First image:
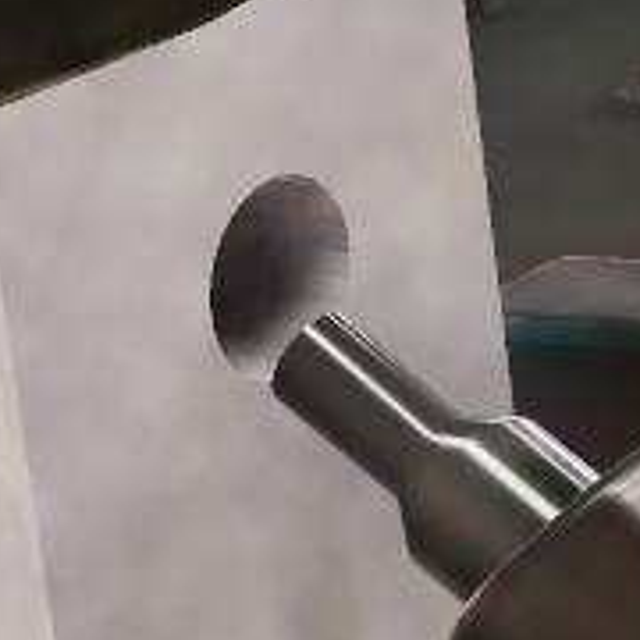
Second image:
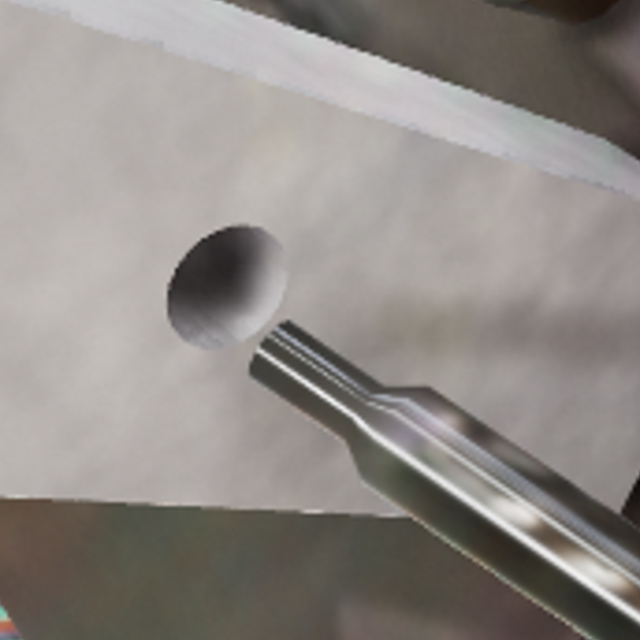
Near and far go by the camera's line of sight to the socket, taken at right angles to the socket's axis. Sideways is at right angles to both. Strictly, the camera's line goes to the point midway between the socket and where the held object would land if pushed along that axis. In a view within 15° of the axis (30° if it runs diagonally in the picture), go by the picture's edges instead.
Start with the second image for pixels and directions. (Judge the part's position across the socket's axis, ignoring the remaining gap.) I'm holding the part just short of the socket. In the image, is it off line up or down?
down
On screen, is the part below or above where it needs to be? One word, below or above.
below
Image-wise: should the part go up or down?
Up
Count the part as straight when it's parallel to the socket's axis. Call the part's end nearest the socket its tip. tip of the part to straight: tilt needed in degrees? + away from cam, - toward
+25°
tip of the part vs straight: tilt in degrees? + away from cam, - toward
-25°
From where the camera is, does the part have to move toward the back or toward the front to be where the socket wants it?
front
